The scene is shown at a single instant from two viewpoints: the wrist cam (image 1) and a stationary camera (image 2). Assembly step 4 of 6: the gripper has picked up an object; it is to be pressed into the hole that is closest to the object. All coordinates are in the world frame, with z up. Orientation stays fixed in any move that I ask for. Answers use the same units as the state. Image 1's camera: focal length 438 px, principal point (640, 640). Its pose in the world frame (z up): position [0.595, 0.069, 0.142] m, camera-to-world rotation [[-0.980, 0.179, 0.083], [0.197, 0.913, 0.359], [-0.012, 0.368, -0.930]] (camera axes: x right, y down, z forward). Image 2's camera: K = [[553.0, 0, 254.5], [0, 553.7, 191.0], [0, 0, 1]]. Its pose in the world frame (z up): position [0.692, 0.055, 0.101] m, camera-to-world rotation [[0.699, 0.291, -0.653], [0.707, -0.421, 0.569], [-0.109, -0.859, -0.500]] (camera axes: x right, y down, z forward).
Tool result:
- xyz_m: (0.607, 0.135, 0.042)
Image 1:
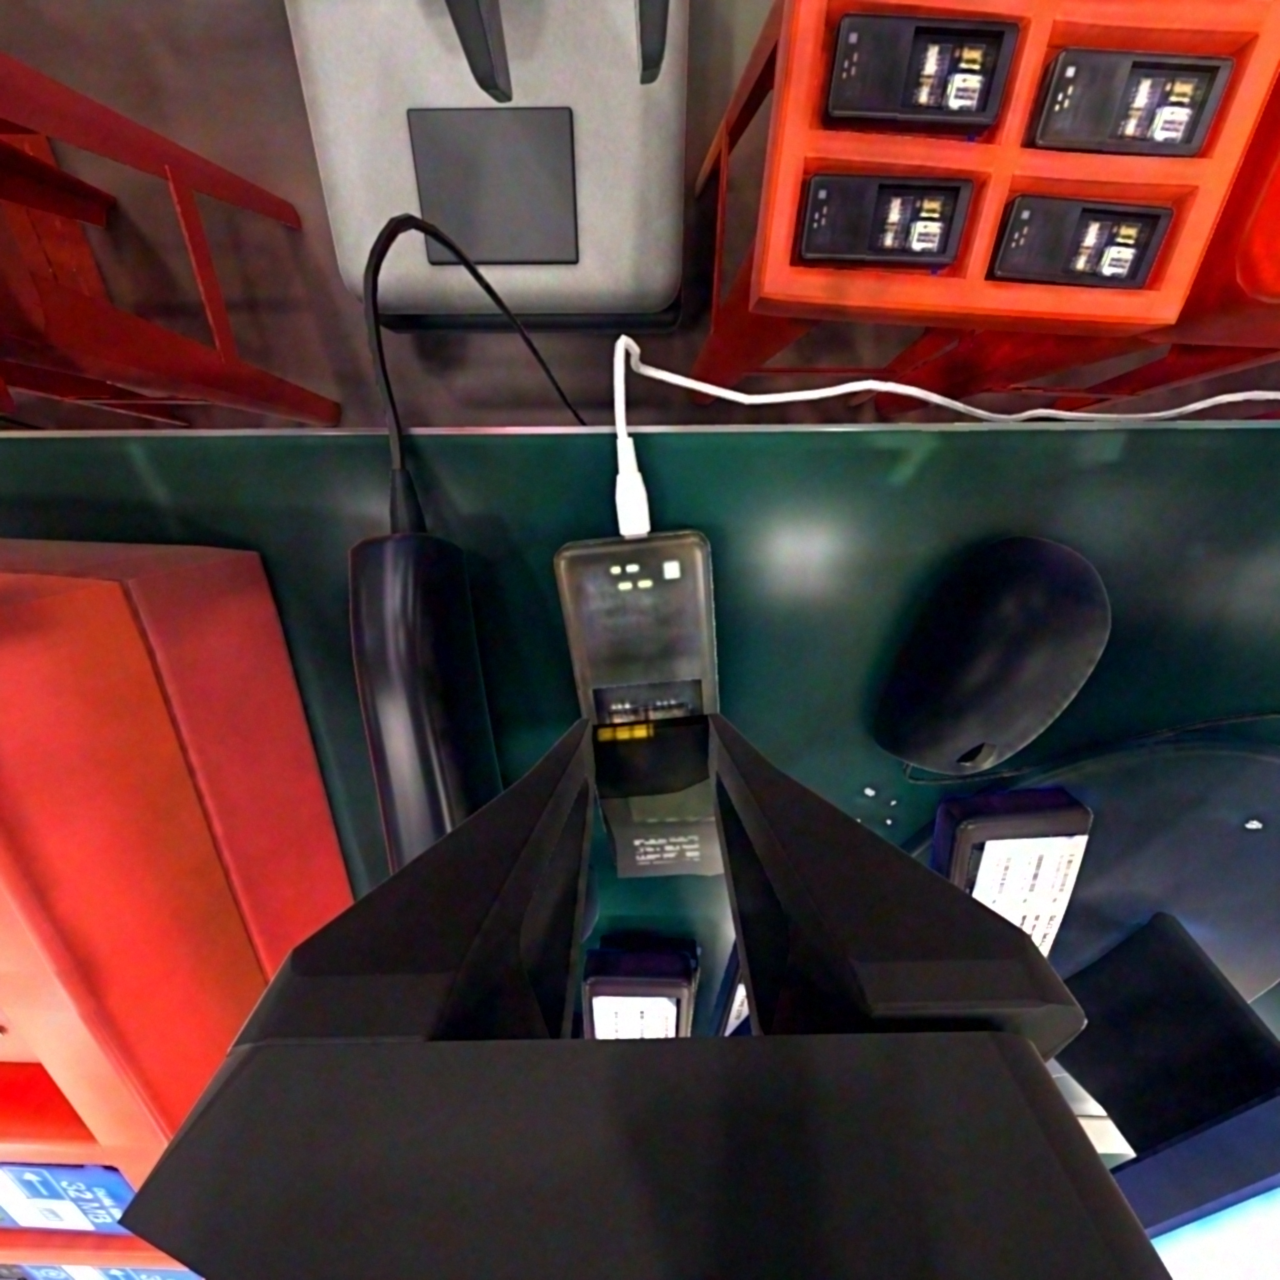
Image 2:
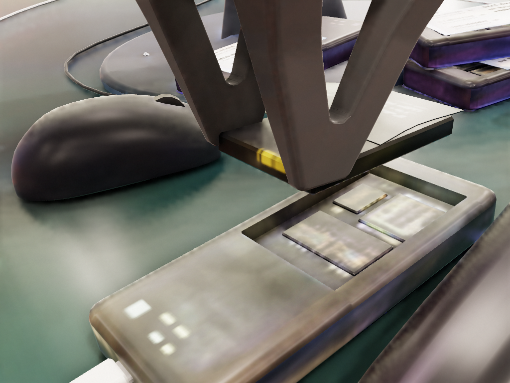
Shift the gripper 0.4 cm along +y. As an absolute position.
(0.607, 0.139, 0.042)
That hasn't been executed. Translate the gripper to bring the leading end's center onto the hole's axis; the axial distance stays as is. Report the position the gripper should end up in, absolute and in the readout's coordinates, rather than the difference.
(0.608, 0.140, 0.042)
